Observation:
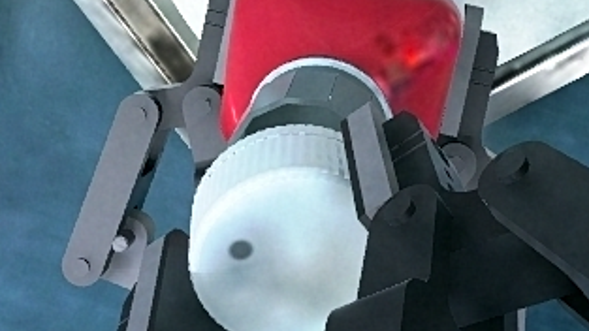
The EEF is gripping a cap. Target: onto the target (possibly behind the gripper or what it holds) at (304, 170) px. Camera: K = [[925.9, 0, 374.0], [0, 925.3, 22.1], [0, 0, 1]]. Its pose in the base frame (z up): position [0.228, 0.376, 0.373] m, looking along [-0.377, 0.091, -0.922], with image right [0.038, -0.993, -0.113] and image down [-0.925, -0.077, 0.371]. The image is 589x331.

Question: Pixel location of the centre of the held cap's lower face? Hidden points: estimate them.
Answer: (294, 212)
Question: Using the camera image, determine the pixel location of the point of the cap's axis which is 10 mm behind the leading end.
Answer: (297, 240)
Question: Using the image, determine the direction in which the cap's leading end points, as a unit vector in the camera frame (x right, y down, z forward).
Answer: [-0.13, -0.36, 0.92]
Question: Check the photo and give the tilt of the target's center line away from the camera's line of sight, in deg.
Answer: 33°
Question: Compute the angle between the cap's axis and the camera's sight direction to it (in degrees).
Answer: 33°
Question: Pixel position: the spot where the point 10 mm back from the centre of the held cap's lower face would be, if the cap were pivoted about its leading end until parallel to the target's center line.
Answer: (284, 241)
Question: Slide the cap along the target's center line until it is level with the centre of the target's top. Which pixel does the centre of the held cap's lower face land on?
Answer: (306, 177)
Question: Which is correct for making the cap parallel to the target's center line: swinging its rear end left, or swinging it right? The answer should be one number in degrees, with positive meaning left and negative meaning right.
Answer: 13
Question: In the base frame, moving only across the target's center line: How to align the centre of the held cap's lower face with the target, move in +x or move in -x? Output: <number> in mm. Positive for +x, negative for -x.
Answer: 1.8
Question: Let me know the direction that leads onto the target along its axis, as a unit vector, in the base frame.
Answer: [0.00, 0.00, -1.00]
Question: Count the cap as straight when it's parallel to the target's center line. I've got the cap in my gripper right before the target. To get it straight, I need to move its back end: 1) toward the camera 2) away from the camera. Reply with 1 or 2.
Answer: 2
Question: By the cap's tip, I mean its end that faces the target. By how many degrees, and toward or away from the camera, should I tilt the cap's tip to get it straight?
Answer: 5 degrees, toward the camera.
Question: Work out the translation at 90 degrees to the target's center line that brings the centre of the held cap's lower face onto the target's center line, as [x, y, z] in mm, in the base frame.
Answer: [1.8, 0.5, 0.0]
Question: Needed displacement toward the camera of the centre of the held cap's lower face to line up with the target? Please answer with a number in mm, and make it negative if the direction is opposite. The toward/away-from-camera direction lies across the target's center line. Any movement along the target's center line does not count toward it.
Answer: 1.6
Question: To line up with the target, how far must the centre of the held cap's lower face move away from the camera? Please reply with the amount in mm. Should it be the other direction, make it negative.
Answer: -1.6
